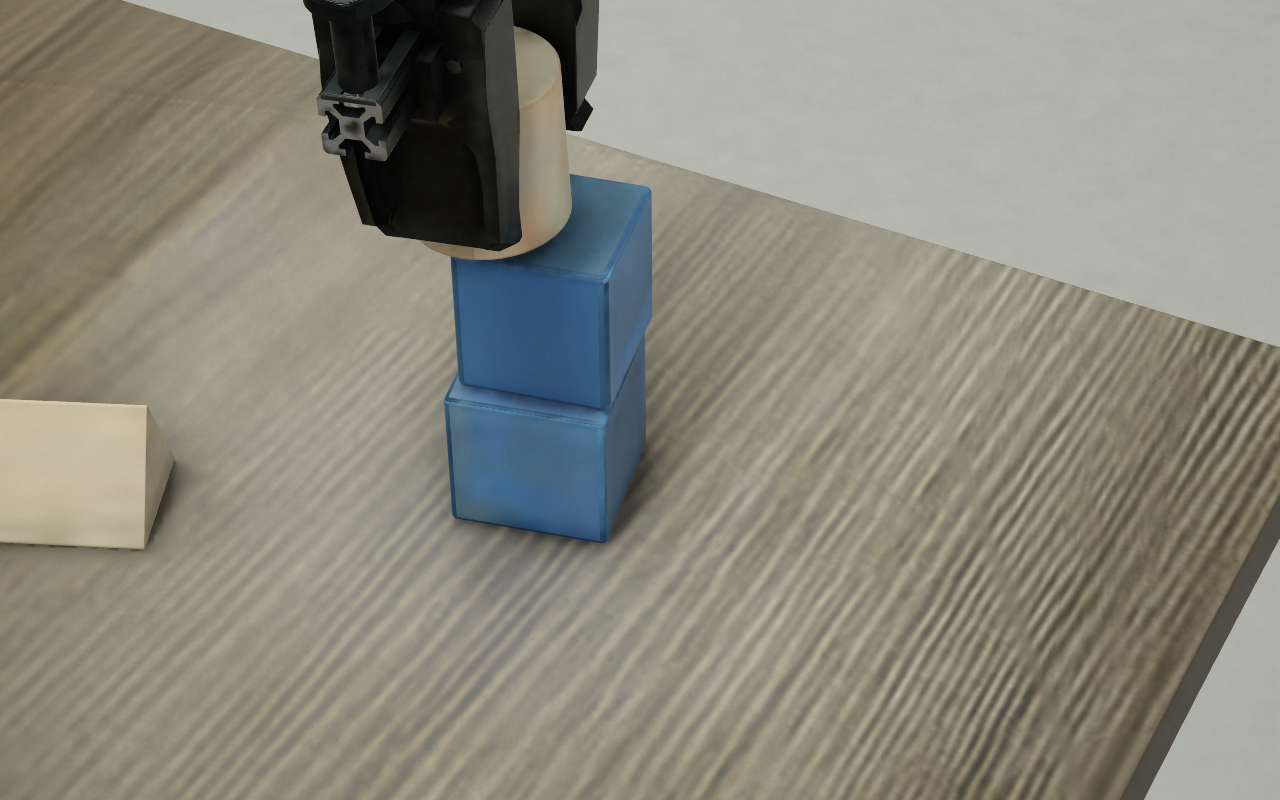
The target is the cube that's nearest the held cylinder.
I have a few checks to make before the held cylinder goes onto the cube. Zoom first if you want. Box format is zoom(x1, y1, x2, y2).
zoom(230, 0, 830, 600)
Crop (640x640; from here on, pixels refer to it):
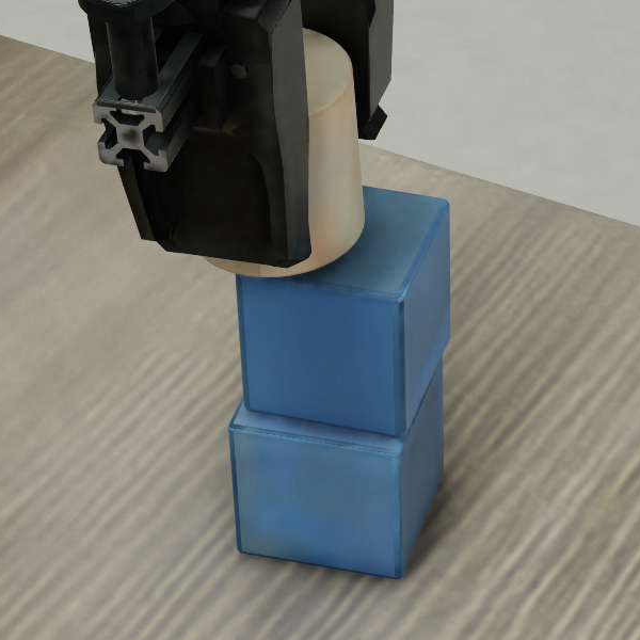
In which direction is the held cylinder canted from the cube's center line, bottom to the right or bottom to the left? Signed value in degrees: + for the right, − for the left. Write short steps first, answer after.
Bottom at [277, 225]
10 mm back along its center line: [271, 175]
If it were straight, that would be at [274, 175]
The difference has a component of 2.6 px to the left
At about 6.21 px/mm, that's 2.6 / 6.21 = 0.4 mm
Its rear end leans asin(0.4 / 10) = 2° that way, so its bottom points to the right
Final answer: 2
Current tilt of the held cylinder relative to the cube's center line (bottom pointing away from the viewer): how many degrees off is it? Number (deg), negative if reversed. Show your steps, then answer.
If it were straight, the held cylinder would be seen about 54° from end-on
It's seen about 54° from end-on
Its rear end leans 54 - 54 = 0°
Final answer: 0
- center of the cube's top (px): [344, 233]
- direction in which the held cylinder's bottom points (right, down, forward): [0.05, 0.76, 0.64]
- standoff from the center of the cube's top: 1.8 mm
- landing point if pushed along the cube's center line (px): [277, 234]
